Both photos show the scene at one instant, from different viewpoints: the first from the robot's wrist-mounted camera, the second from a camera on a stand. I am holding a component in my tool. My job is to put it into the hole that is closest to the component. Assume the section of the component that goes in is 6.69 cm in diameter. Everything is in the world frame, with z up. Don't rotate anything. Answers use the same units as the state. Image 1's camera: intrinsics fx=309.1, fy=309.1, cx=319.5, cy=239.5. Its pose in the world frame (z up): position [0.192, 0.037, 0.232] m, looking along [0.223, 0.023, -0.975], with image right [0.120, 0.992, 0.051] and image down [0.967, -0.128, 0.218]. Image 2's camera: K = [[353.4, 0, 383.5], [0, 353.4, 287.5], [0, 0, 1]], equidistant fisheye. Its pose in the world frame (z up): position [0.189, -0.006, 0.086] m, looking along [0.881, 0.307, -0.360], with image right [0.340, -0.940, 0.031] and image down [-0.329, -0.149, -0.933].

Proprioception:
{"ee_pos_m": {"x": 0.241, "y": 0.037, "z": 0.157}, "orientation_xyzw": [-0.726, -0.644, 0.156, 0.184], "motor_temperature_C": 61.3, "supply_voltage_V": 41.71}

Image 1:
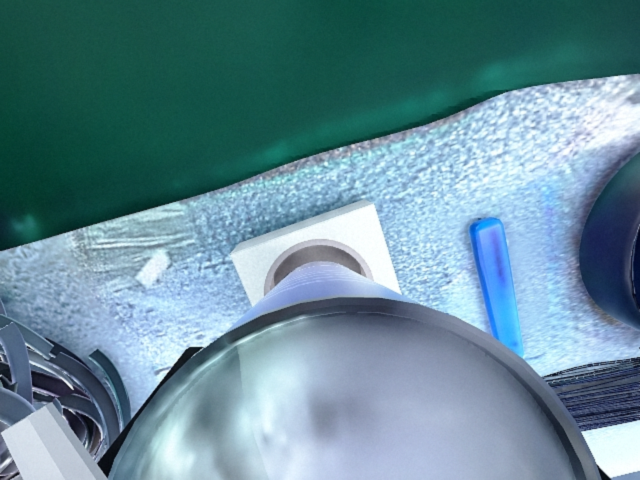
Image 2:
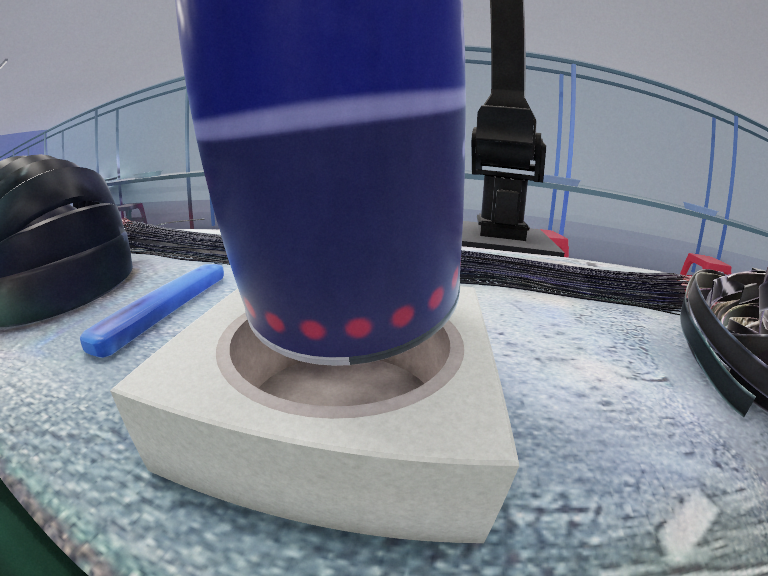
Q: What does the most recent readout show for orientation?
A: [-0.726, -0.644, 0.156, 0.184]

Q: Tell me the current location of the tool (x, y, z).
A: {"x": 0.241, "y": 0.037, "z": 0.157}

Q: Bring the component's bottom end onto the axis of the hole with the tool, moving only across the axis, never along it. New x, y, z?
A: {"x": 0.233, "y": 0.037, "z": 0.157}

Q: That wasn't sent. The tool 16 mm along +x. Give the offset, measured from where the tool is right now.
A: {"x": 0.016, "y": 0.000, "z": 0.000}
